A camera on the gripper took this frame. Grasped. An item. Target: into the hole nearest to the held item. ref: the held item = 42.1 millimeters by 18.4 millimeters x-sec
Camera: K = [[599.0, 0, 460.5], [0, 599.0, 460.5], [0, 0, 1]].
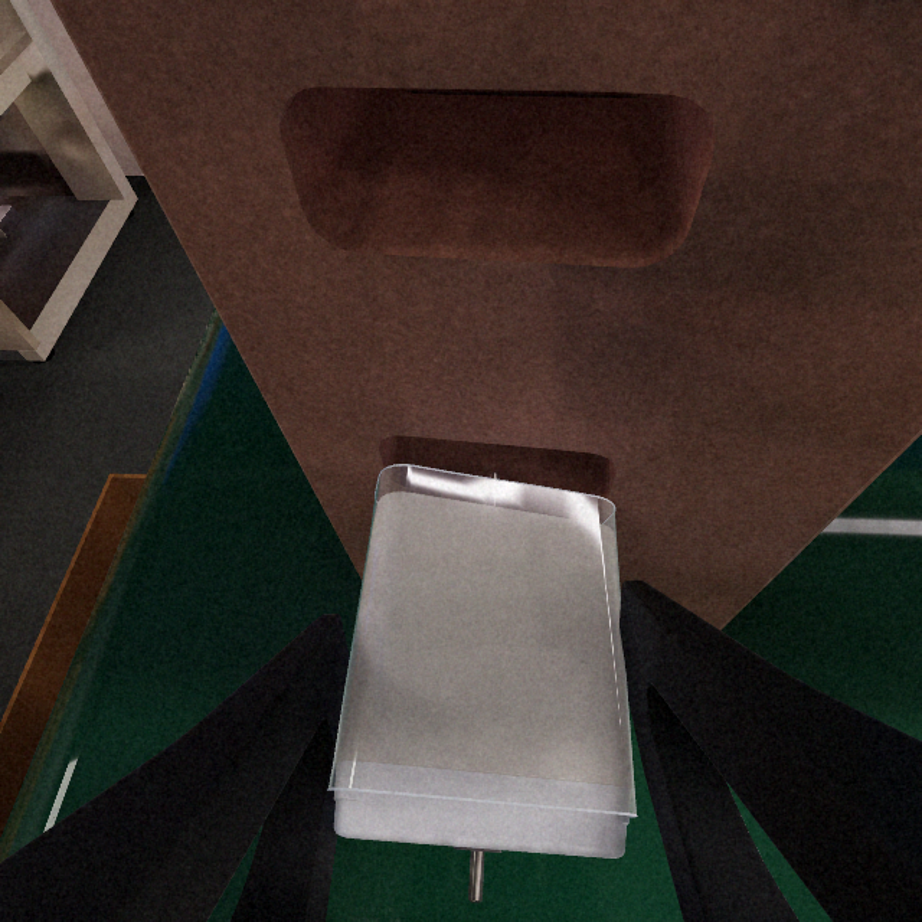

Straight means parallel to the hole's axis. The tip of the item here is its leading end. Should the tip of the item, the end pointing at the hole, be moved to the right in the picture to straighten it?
Yes
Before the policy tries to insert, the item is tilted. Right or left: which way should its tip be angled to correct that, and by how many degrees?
Right, 4 degrees
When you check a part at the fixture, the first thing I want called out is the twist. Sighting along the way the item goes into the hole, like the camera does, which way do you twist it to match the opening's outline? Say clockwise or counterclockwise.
counterclockwise
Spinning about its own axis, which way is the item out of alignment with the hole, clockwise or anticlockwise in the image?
It's out clockwise.
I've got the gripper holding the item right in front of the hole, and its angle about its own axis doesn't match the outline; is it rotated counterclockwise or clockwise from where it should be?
It's rotated 15° clockwise from where it should be.
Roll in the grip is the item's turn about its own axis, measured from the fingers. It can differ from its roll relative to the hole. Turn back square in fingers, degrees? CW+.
-15°
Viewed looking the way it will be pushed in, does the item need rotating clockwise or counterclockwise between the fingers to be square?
counterclockwise
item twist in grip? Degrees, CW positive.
+15°
